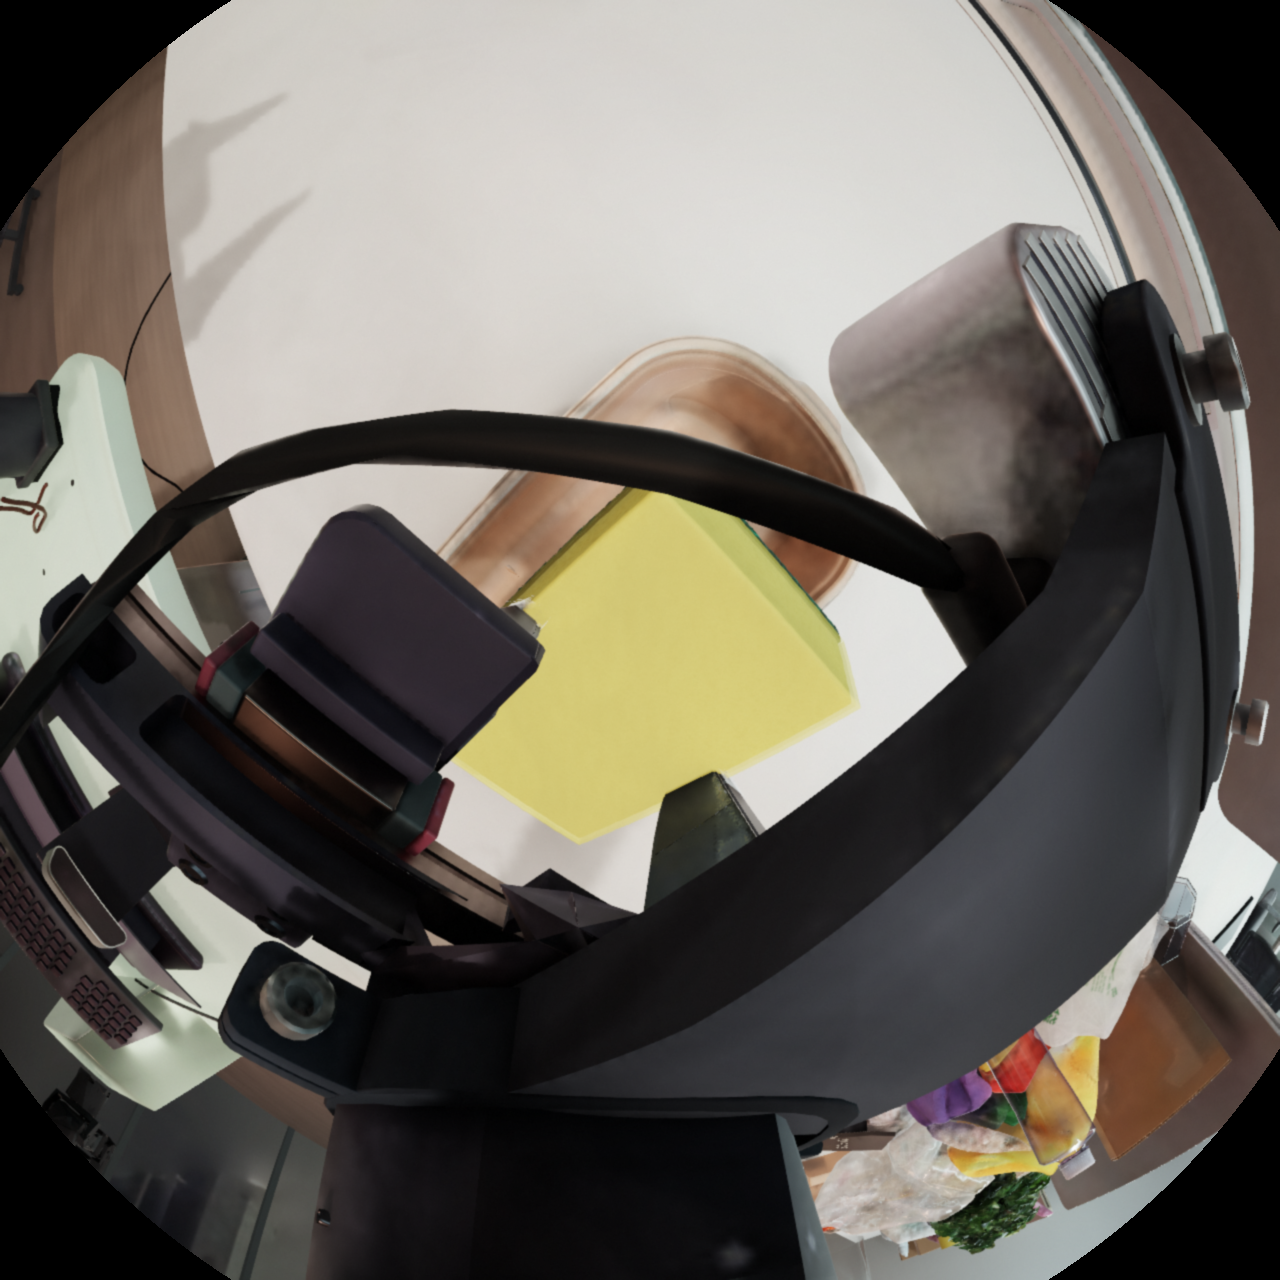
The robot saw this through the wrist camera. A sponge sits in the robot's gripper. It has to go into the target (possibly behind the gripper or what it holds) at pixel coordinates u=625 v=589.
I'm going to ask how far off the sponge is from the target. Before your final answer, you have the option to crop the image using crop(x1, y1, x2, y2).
crop(270, 320, 1000, 1050)
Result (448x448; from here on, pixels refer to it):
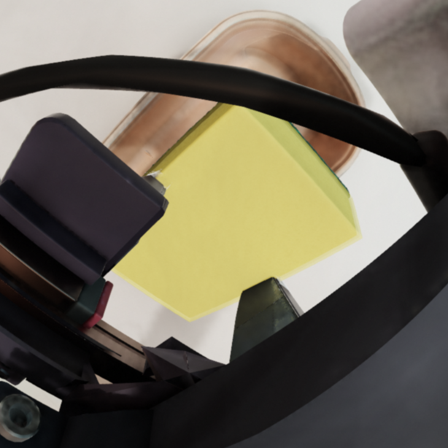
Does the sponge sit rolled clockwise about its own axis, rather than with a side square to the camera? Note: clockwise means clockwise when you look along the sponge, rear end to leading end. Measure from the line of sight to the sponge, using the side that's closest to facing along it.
Yes
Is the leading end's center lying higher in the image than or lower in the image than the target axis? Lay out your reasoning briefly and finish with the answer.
Leading end at (217, 199), target at (218, 165)
Gap along the axis ≈ 29.2 mm
Pushed straight in, it lands at (216, 183)
Its miss has a component of 18.2 px toward the bottom of the picture
Scale that way ≈ 1.72 px/mm
Offset = 18.2 / 1.72 = 10.6 mm
=> Lower
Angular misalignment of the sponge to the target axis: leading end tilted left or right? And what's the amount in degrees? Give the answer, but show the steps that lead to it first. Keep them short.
Leading end at (217, 199)
30 mm back along its center line: (206, 242)
If it were straight, that would be at (219, 222)
The difference has a component of 13.4 px left
At about 2.49 px/mm, that's 13.4 / 2.49 = 5.4 mm
Its rear end leans asin(5.4 / 30) = 10° that way, so its leading end points right
=> 10° right
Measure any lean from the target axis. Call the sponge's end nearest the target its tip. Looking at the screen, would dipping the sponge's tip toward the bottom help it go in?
Yes
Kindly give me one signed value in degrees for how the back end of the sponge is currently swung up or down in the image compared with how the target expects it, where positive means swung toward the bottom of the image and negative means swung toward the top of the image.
+19°
